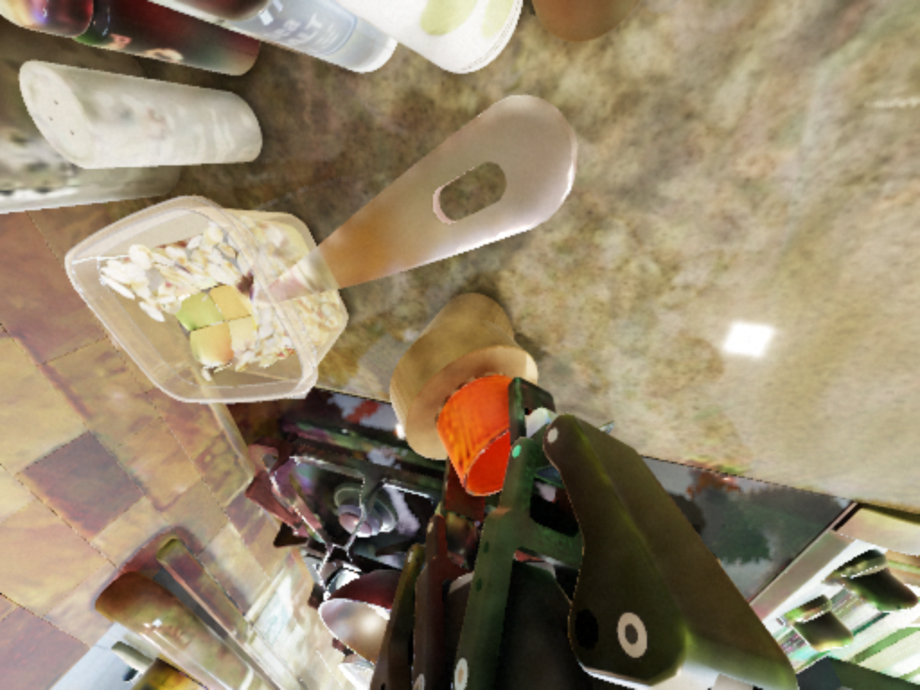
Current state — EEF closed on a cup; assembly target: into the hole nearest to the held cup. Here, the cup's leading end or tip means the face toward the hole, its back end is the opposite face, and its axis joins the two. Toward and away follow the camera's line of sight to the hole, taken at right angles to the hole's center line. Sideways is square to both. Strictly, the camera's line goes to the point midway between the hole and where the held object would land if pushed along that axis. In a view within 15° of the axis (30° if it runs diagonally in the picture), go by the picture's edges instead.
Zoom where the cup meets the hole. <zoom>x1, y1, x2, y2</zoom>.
<zoom>390, 340, 580, 530</zoom>
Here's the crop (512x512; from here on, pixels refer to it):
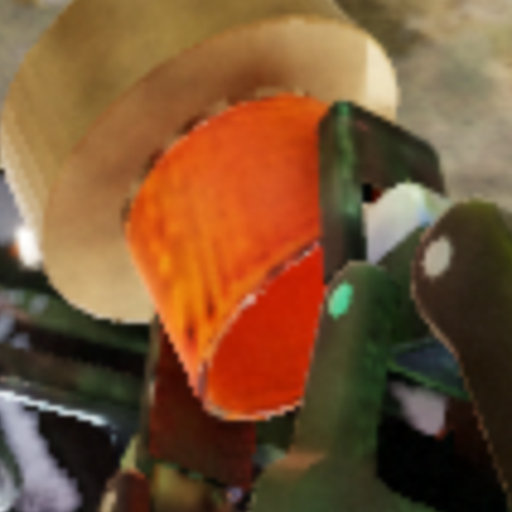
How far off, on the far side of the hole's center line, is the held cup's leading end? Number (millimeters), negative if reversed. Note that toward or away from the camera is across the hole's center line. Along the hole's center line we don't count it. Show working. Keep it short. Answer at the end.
Leading end at [236, 185], hole at [233, 184]
Gap along the axis ≈ 6.7 mm
Pushed straight in, it lands at [221, 163]
Its miss has a component of 24.3 px nearer to the camera
Scale that way ≈ 2.8 px/mm
Offset = 24.3 / 2.8 = 8.7 mm
So: -8.7
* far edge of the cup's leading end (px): [271, 237]
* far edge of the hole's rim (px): [270, 237]
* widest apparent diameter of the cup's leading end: 246 px
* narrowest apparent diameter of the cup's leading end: 138 px
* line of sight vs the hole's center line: 55 degrees
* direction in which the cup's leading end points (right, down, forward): [-0.45, -0.55, 0.70]
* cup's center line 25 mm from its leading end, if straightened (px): [301, 280]
